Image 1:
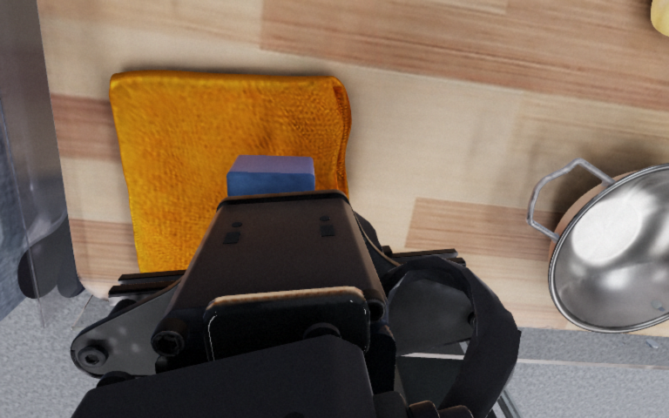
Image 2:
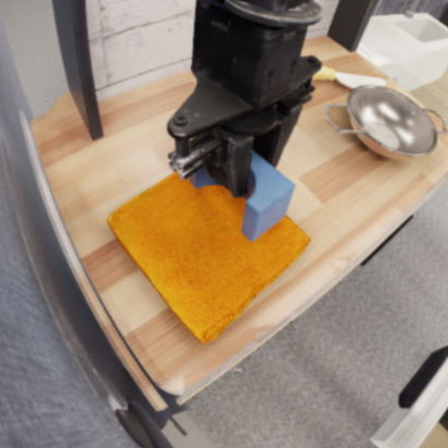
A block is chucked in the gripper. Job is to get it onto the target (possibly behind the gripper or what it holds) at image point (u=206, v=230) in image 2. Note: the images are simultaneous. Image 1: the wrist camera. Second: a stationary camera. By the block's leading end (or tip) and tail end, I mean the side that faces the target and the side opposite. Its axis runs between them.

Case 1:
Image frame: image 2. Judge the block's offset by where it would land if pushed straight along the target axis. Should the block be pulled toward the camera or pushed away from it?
pulled

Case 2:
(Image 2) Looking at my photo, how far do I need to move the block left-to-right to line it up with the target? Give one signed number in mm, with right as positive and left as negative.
-16.6 mm

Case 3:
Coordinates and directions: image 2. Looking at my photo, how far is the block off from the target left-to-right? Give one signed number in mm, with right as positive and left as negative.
+16.6 mm

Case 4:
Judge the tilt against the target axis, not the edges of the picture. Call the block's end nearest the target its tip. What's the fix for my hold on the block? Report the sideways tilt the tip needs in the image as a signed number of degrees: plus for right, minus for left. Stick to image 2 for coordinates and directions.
-2°

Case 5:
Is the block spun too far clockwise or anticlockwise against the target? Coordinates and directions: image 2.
clockwise

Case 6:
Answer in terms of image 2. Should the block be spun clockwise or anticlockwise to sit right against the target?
anticlockwise

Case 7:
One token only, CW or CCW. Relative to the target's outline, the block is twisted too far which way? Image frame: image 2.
CW

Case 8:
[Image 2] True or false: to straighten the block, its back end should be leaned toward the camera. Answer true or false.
true
